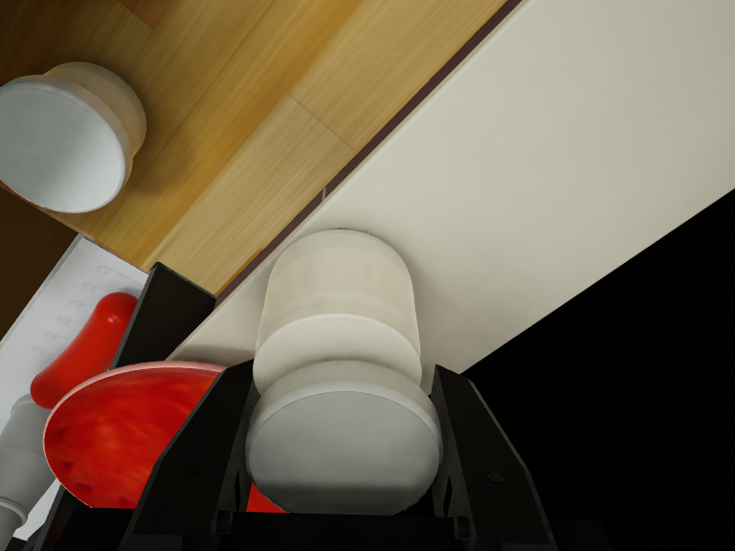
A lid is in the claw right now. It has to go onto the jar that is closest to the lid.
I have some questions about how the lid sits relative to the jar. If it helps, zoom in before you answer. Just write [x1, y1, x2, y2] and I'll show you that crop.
[220, 240, 520, 540]
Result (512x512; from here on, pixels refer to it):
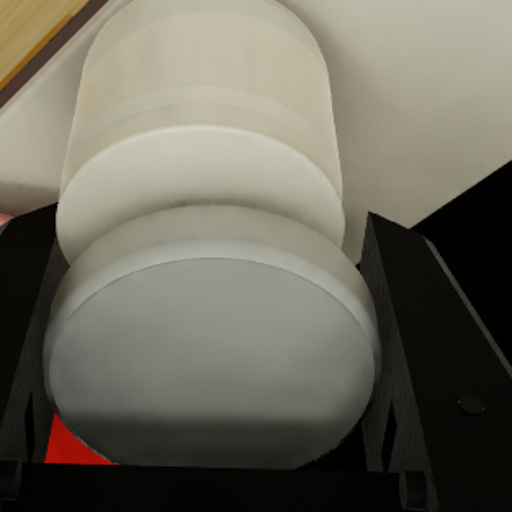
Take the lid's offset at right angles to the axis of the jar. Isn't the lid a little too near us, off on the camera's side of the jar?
No
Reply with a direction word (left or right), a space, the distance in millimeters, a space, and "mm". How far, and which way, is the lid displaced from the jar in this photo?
right 2 mm
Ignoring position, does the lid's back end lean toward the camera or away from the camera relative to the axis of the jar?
Toward
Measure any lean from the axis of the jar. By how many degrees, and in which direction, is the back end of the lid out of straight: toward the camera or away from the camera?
8°, toward the camera
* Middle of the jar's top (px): (201, 235)
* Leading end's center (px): (213, 330)
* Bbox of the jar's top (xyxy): [57, 128, 345, 324]
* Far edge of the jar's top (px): (199, 326)
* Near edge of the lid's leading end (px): (217, 202)
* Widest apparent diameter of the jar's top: 288 px
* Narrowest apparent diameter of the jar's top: 195 px
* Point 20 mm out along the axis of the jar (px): (196, 363)
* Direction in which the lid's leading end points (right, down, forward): [-0.02, -0.49, 0.87]
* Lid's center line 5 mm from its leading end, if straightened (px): (213, 361)
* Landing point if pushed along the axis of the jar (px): (214, 296)
